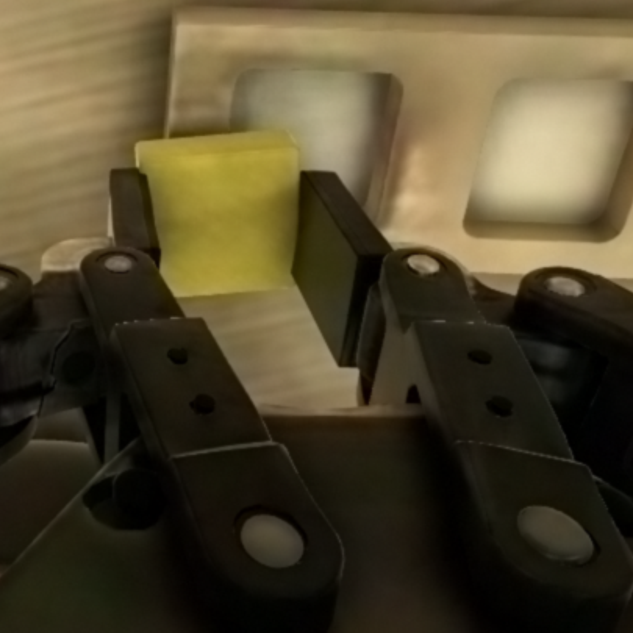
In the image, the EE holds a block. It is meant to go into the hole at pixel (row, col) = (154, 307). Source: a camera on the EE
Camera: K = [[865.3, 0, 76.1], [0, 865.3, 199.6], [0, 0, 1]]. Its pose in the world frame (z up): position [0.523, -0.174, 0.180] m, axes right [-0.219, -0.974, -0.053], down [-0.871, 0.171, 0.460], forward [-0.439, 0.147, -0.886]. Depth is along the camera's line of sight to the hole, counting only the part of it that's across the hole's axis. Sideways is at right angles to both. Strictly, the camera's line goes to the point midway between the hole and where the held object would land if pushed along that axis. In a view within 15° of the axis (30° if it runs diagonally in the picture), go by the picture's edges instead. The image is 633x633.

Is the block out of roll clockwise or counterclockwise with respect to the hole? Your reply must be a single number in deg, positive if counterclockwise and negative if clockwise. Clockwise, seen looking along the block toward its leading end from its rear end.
6
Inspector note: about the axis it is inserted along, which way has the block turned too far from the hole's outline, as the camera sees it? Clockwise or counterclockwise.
counterclockwise
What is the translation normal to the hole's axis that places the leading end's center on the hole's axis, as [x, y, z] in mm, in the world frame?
[4.1, -20.9, 0.0]
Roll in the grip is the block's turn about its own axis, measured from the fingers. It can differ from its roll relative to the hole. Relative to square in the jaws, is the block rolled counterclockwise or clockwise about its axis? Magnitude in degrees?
Counterclockwise, 6°
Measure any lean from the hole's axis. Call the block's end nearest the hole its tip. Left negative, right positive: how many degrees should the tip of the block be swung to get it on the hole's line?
4°
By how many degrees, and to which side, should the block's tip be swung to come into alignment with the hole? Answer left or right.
4 degrees, right
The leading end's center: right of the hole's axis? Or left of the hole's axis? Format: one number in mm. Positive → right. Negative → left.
-21
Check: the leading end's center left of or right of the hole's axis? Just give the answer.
Left
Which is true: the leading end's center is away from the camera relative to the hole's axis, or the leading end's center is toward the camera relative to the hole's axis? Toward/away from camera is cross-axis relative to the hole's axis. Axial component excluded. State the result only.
Away
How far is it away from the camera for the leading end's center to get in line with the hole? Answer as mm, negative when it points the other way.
-1
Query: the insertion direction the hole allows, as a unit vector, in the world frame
[0.00, 0.00, -1.00]
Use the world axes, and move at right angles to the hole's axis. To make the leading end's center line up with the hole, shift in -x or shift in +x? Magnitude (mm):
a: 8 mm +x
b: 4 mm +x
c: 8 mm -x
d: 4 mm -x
b
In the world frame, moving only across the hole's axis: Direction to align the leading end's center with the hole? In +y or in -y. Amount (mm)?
-y, 21 mm
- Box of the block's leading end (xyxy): [134, 126, 288, 274]
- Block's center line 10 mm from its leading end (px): (220, 226)
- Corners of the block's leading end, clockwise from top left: (134, 139), (288, 126), (285, 262), (142, 274)
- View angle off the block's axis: 28°
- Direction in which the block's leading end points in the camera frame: [-0.02, -0.44, 0.90]
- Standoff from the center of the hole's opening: 7 mm
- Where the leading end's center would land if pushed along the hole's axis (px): (209, 189)
